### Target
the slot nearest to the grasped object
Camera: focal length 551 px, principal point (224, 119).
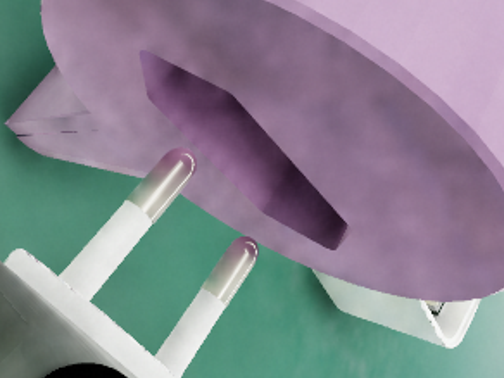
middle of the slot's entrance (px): (249, 163)
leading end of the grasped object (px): (223, 198)
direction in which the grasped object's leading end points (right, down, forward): [0.57, -0.71, 0.42]
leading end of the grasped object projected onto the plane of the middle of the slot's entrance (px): (233, 183)
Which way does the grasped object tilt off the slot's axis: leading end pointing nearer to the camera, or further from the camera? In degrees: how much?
1° further
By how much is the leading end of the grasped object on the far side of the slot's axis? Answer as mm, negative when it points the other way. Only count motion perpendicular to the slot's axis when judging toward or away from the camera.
8.5
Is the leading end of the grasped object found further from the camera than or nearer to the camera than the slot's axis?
further
